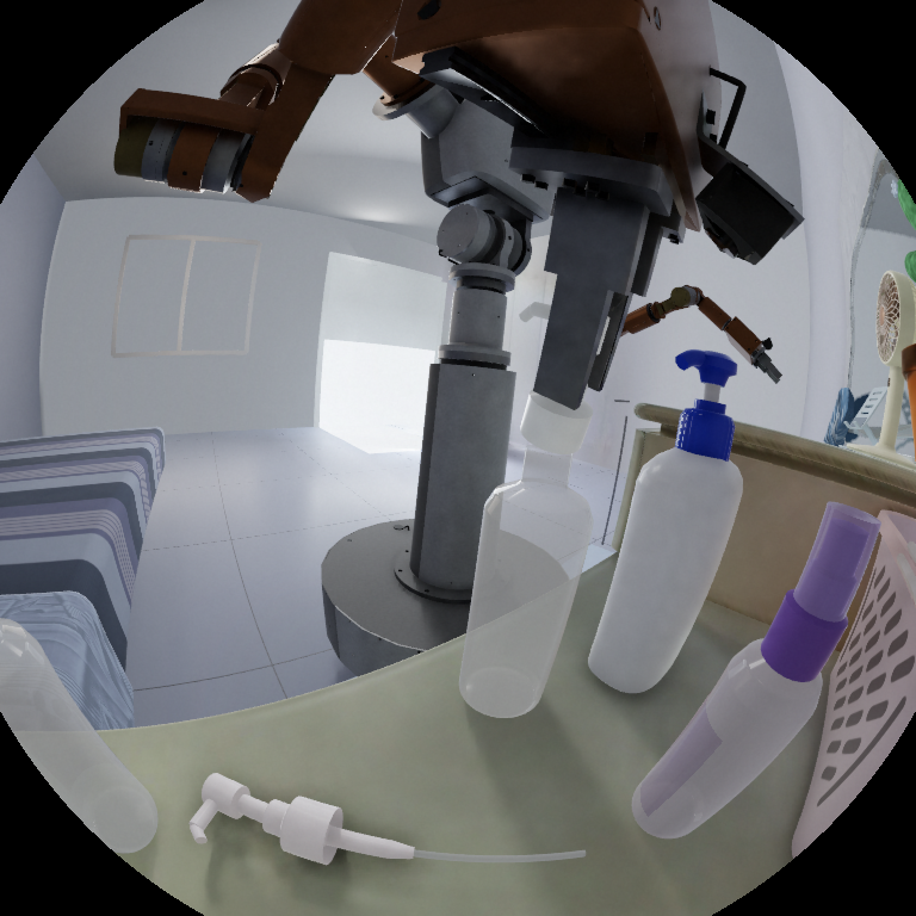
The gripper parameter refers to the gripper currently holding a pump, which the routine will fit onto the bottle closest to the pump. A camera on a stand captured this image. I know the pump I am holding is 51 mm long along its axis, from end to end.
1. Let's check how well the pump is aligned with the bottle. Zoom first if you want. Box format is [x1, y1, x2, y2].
[470, 380, 600, 510]
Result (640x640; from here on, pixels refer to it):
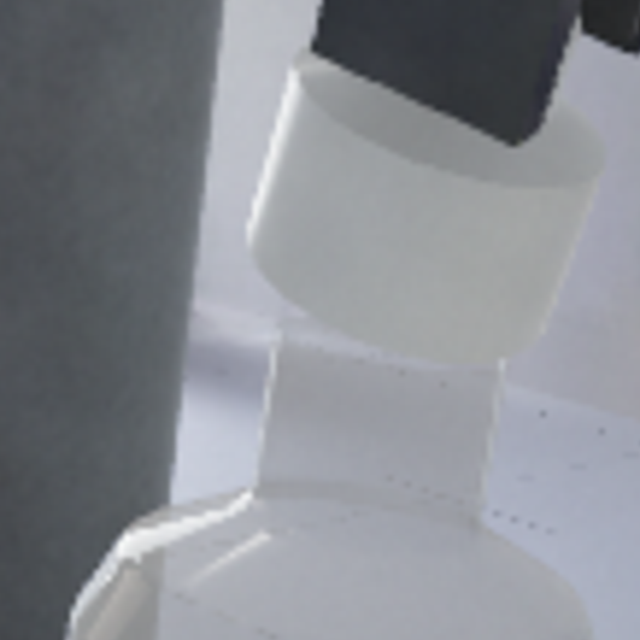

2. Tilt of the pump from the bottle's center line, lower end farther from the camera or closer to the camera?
farther

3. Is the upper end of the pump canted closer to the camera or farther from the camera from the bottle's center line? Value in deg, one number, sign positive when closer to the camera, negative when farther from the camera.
19

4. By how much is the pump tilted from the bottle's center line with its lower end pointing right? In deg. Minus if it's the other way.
-7

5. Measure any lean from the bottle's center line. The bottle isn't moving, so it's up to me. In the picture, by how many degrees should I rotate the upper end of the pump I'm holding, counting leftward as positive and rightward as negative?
7°
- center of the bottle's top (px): (366, 504)
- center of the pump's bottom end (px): (397, 277)
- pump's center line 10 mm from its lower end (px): (429, 165)
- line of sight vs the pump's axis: 64°
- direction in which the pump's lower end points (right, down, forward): [-0.13, 0.83, 0.54]
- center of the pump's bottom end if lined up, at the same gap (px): (401, 278)
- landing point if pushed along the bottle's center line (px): (363, 502)
